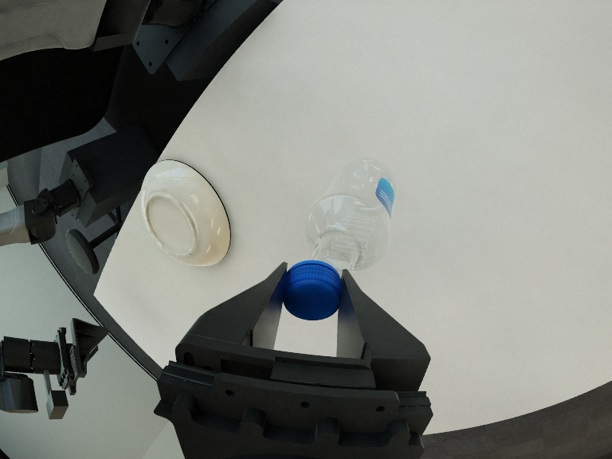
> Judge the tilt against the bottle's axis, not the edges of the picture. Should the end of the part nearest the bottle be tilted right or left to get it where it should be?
right
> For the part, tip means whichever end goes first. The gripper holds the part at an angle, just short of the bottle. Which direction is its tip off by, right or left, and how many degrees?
Left, 16.1 degrees
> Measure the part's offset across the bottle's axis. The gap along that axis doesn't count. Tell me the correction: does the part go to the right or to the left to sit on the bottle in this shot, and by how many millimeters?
To the right, 5.4 millimeters
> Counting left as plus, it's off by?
5.4 mm
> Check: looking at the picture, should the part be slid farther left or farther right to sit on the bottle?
Farther right
